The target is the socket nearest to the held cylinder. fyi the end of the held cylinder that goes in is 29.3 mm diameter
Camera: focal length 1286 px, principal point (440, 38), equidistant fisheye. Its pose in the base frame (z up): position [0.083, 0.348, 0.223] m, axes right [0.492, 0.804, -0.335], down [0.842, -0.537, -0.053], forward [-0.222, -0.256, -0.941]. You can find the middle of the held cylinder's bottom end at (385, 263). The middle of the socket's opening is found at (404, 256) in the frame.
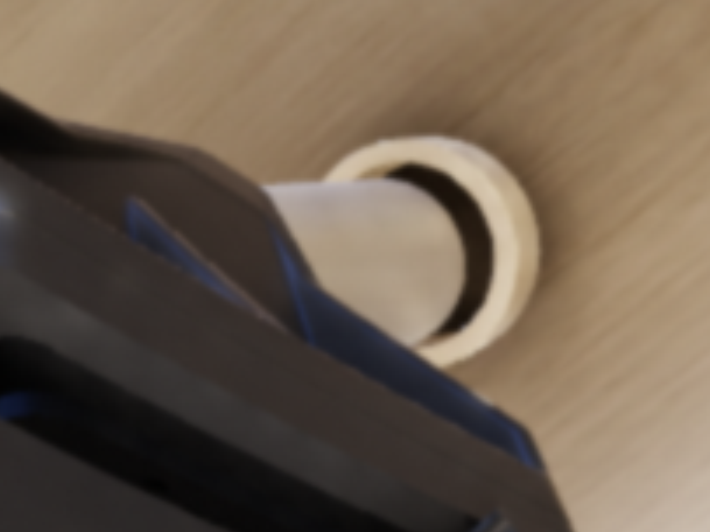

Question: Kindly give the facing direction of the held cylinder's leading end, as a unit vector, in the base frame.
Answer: [0.02, -0.02, -1.00]

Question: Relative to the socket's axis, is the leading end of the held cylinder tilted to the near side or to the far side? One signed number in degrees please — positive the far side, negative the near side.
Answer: +1

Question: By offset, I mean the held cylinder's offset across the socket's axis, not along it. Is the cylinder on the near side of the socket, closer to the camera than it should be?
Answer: No

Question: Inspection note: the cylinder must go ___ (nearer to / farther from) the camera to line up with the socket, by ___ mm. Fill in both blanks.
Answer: Nearer to, 3.5 mm

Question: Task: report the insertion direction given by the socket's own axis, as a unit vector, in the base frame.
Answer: [0.00, 0.00, -1.00]

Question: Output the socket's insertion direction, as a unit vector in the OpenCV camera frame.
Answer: [0.33, 0.05, 0.94]

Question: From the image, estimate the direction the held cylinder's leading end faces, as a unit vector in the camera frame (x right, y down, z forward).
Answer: [0.33, 0.08, 0.94]

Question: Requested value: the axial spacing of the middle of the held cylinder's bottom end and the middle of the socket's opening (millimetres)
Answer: 0.5

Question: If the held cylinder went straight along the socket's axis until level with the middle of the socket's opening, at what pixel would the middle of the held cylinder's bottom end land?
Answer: (387, 262)
